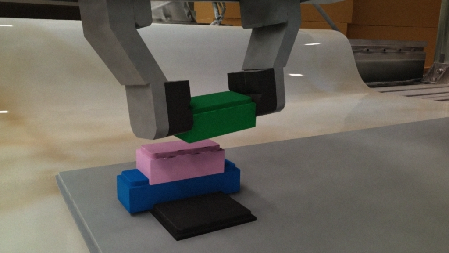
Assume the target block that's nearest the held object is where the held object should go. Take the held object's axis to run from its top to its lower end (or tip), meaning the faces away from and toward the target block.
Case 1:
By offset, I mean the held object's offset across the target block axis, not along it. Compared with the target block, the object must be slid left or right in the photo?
Left

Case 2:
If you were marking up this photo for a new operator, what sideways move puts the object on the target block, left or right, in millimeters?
Left, 12 mm

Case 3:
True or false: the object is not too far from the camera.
True

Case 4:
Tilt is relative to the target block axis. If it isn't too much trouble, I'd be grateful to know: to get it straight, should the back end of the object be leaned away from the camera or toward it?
Away

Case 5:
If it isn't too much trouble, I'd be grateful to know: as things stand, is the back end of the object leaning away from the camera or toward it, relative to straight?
Toward

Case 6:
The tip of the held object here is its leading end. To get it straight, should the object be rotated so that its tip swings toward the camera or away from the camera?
Toward the camera

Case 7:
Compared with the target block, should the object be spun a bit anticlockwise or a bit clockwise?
clockwise

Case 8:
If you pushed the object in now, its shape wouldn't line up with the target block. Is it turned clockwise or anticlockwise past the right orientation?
It's turned anticlockwise past it.

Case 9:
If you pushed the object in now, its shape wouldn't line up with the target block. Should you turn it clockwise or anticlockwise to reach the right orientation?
Turn it clockwise.
